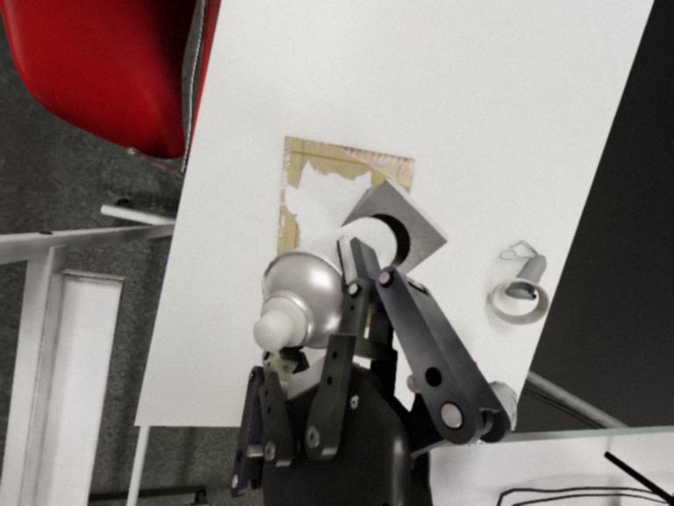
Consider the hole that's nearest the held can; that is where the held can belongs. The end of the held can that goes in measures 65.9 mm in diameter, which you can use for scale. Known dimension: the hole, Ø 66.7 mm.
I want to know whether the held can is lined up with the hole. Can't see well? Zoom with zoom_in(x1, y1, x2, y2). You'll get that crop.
zoom_in(200, 120, 480, 400)
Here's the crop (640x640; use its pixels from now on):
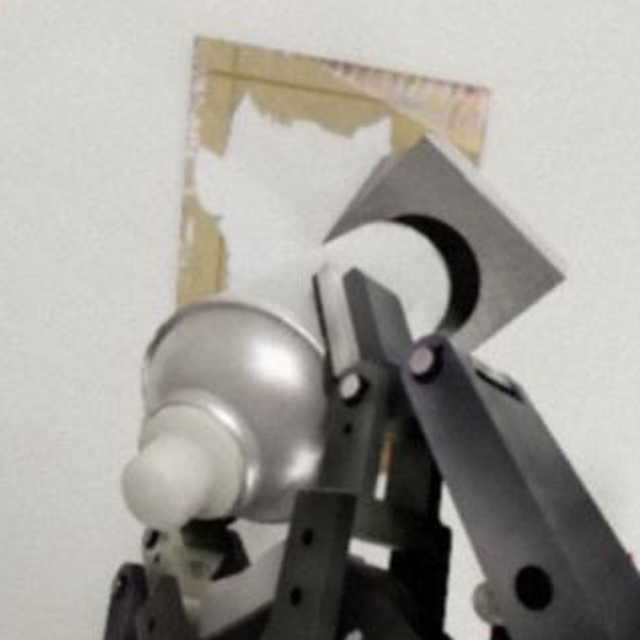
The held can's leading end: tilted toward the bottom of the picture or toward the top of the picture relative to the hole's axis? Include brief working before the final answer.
Leading end at [384, 286]
50 mm back along its center line: [352, 315]
If it were straight, that would be at [348, 311]
The difference has a component of 3.3 px toward the bottom of the picture
At about 2.28 px/mm, that's 3.3 / 2.28 = 1.4 mm
Its rear end leans asin(1.4 / 50) = 2° that way, so its leading end points toward the top of the picture
=> up
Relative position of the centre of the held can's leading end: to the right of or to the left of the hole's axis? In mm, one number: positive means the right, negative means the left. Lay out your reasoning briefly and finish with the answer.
Leading end at [384, 286], hole at [411, 281]
Gap along the axis ≈ 4.6 mm
Pushed straight in, it lands at [386, 284]
Its miss has a component of 24.6 px to the left
Scale that way ≈ 1.92 px/mm
Offset = 24.6 / 1.92 = 12.8 mm
=> -12.8
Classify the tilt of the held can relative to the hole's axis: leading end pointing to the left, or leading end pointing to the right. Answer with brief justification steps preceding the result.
Leading end at [384, 286]
50 mm back along its center line: [352, 315]
If it were straight, that would be at [348, 311]
The difference has a component of 4.6 px to the right
At about 2.23 px/mm, that's 4.6 / 2.23 = 2.1 mm
Its rear end leans asin(2.1 / 50) = 2° that way, so its leading end points to the left
=> left
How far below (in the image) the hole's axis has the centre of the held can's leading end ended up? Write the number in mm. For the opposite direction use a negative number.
3.1
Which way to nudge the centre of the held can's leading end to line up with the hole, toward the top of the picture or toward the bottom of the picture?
up
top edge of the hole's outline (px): [414, 214]
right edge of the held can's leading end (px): [450, 292]
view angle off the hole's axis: 19 degrees
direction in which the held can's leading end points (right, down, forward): [0.38, -0.27, 0.88]
